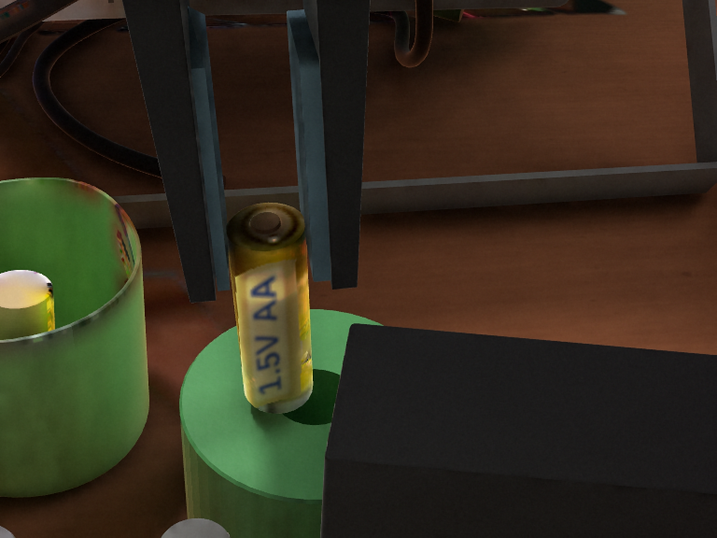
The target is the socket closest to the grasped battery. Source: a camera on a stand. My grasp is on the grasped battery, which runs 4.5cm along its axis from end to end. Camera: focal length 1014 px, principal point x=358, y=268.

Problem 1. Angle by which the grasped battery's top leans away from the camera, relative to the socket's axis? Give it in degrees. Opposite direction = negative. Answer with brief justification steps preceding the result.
If it were straight, the grasped battery would be seen about 44° from end-on
It's seen about 40° from end-on
Its top leans 44 - 40 = 4° closer to the camera, so its leading end points farther from the camera
Final answer: -4

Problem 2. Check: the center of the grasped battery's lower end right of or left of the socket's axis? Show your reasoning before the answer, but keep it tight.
Leading end at x=278, y=388, socket at x=313, y=394
Gap along the axis ≈ 3.8 mm
Pushed straight in, it lands at x=278, y=400
Its miss has a component of 35.3 px left
Scale that way ≈ 4.77 px/mm
Offset = 35.3 / 4.77 = 7.4 mm
Final answer: Left

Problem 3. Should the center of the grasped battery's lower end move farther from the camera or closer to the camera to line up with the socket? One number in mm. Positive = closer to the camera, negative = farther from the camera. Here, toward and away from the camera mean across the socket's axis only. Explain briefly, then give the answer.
Leading end at x=278, y=388, socket at x=313, y=394
Gap along the axis ≈ 3.8 mm
Pushed straight in, it lands at x=278, y=400
Its miss has a component of 7.0 px closer to the camera
Scale that way ≈ 3.46 px/mm
Offset = 7.0 / 3.46 = 2.0 mm
Final answer: -2.0

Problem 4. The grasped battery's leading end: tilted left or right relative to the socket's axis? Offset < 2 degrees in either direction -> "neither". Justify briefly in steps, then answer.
Leading end at x=278, y=388
30 mm back along its center line: x=269, y=283
If it were straight, that would be at x=280, y=275
The difference has a component of 10.2 px left
At about 5.36 px/mm, that's 10.2 / 5.36 = 1.9 mm
Its top leans asin(1.9 / 30) = 4° that way, so its leading end points right
Final answer: Right

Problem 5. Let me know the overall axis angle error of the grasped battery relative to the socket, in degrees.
6 degrees
